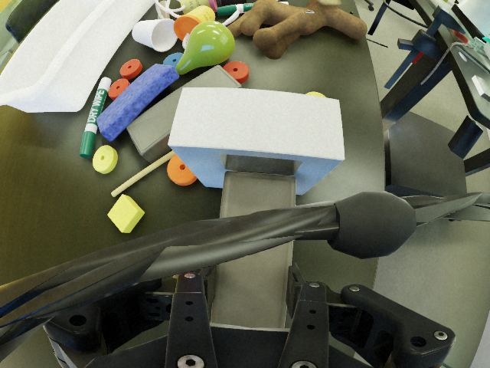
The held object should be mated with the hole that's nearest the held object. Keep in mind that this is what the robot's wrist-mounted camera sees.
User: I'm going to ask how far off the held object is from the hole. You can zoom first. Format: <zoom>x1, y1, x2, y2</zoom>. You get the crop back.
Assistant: <zoom>180, 138, 410, 368</zoom>
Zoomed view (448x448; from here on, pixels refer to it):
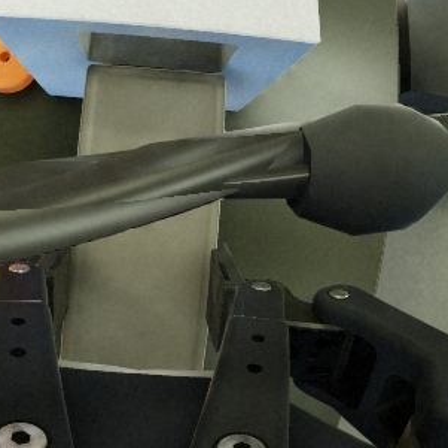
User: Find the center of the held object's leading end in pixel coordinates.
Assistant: (154, 78)
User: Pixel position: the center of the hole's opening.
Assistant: (156, 53)
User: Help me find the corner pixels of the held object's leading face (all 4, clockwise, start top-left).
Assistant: (87, 61), (226, 73), (210, 93), (94, 83)
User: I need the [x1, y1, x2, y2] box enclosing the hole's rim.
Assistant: [76, 30, 239, 73]
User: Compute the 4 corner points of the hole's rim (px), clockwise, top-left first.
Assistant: (76, 30), (239, 45), (220, 73), (87, 61)
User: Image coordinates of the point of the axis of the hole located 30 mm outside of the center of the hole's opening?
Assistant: (148, 146)
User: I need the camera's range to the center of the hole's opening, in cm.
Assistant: 13.5 cm
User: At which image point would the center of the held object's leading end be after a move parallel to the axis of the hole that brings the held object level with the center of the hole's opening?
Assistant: (155, 67)
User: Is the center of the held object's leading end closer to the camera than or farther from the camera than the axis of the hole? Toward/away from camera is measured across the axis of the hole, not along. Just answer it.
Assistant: farther
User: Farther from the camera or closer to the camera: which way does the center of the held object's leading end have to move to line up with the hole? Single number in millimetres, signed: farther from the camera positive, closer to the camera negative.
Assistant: -15
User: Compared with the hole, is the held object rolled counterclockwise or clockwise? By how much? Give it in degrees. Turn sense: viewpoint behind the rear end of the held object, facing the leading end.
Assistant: clockwise, 1 deg
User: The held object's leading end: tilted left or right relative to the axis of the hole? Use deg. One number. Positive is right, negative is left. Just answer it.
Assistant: -1
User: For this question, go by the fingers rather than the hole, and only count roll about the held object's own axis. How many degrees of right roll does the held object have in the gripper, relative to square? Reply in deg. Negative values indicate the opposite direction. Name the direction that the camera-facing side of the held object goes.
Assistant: 2
